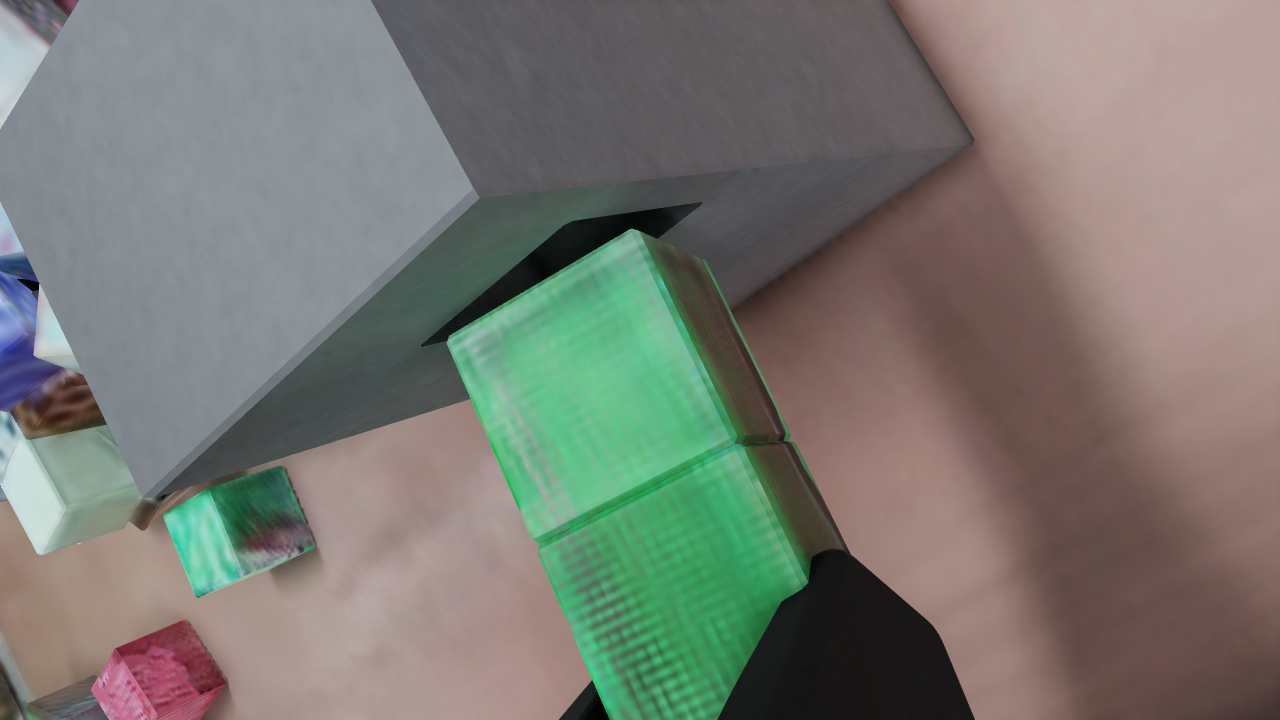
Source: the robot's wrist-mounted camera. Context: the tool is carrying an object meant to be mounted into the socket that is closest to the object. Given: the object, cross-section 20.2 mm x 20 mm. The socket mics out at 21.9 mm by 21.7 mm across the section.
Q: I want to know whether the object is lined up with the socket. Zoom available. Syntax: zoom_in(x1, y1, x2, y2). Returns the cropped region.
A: zoom_in(250, 60, 860, 670)
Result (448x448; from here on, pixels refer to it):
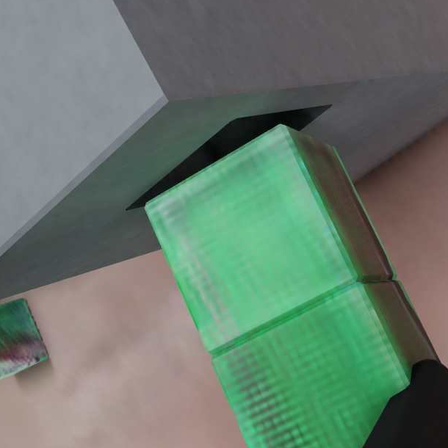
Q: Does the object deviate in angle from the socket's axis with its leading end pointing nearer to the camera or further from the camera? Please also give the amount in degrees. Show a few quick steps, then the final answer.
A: If it were straight, the object would be seen about 78° from end-on
It's seen about 74° from end-on
Its back end leans 78 - 74 = 4° nearer to the camera, so its leading end points further from the camera
Final answer: Further, 4°
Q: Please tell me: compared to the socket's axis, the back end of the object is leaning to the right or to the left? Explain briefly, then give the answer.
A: Leading end at [243, 172]
30 mm back along its center line: [344, 390]
If it were straight, that would be at [359, 382]
The difference has a component of 16.8 px to the left
At about 8.24 px/mm, that's 16.8 / 8.24 = 2.0 mm
Its back end leans asin(2.0 / 30) = 4° that way, so its leading end points to the right
Final answer: Left
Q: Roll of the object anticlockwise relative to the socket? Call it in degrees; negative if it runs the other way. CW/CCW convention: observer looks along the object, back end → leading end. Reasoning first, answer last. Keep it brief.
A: Across its leading end, its midline runs from [179, 209] to [310, 133]
Matched to the socket, that would run from [194, 209] to [297, 132]
So it's rolled about 19° clockwise
Final answer: -19
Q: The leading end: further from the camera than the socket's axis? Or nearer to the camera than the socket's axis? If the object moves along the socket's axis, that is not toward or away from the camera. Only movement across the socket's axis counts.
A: Nearer
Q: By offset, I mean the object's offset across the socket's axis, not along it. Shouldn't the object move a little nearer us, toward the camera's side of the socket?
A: No
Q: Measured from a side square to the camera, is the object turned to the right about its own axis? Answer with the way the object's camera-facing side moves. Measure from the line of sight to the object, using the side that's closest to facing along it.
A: No
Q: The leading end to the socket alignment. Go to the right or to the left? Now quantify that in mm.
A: Left, 0.4 mm
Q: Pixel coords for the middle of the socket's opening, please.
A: [231, 156]
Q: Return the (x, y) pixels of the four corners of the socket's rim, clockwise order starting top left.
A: [122, 211], [233, 118], [334, 103], [229, 185]
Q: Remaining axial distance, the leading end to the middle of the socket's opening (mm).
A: 2.8 mm
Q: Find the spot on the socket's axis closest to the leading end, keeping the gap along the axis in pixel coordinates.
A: [241, 175]
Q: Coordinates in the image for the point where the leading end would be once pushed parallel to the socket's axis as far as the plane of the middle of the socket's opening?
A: [232, 153]
